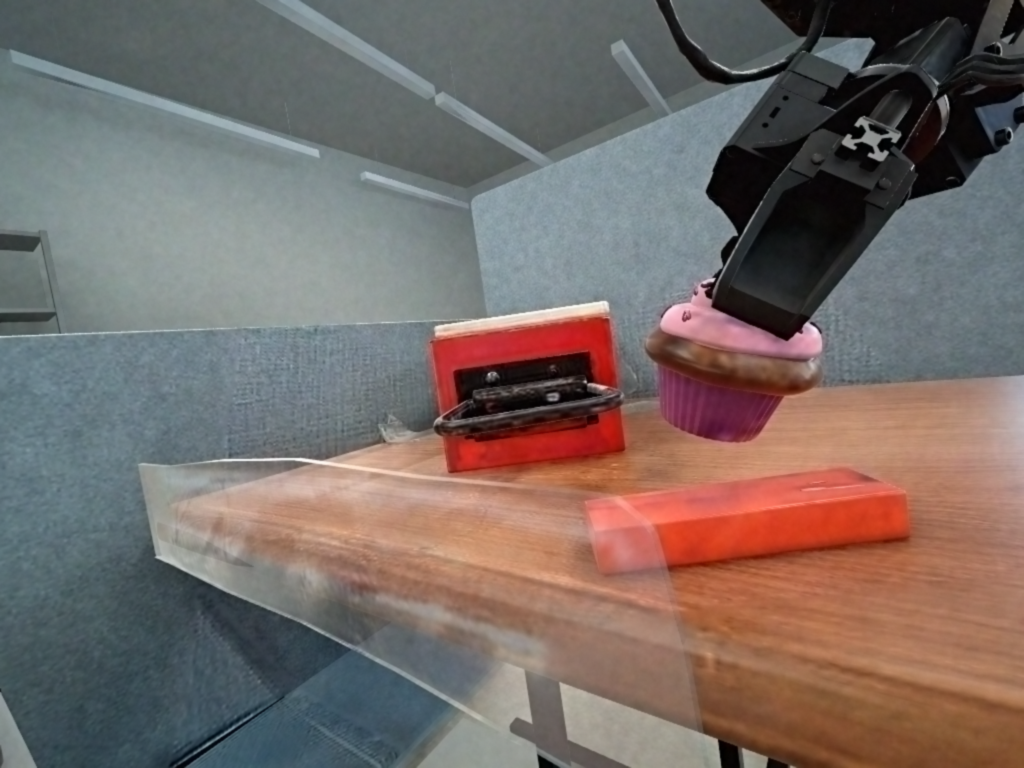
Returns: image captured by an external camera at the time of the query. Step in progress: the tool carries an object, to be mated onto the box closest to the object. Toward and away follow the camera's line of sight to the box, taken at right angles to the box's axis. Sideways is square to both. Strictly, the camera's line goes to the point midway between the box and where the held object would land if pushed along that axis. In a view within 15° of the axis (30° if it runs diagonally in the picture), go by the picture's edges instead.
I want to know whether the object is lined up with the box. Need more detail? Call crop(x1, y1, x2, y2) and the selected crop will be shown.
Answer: crop(390, 178, 980, 768)
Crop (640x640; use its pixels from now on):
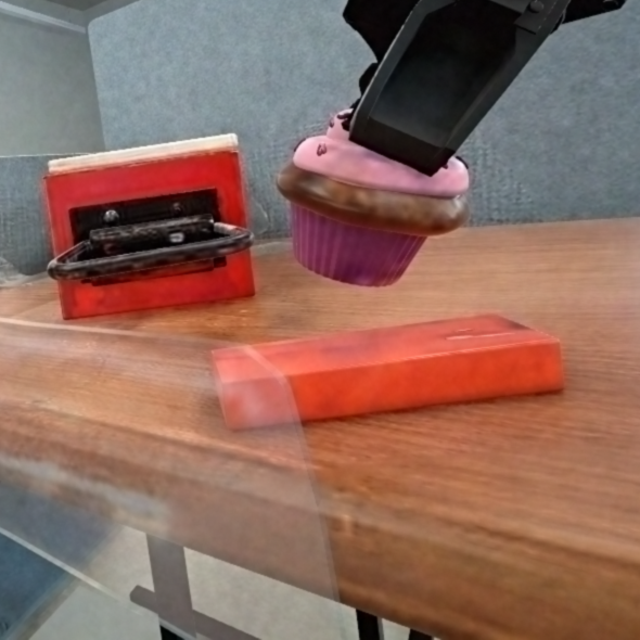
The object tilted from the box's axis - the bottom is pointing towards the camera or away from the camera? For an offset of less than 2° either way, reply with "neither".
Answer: Away
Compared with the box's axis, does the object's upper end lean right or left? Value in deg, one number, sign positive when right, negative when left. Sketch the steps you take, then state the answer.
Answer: Bottom at (344, 267)
30 mm back along its center line: (368, 172)
If it were straight, that would be at (332, 170)
The difference has a component of 35.1 px right
At about 3.67 px/mm, that's 35.1 / 3.67 = 9.6 mm
Its upper end leans asin(9.6 / 30) = 19° that way, so its bottom points left
Answer: 19
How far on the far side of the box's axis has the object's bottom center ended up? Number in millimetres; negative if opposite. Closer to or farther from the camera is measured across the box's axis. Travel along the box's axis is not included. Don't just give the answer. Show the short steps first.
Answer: Bottom at (344, 267), box at (367, 344)
Gap along the axis ≈ 22.8 mm
Pushed straight on, it lands at (352, 338)
Its miss has a component of 5.5 px away from the camera
Scale that way ≈ 1.09 px/mm
Offset = 5.5 / 1.09 = 5.0 mm
Answer: 5.0
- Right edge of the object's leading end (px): (398, 279)
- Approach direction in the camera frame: [0.14, 0.99, 0.07]
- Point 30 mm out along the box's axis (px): (356, 245)
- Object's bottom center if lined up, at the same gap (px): (359, 269)
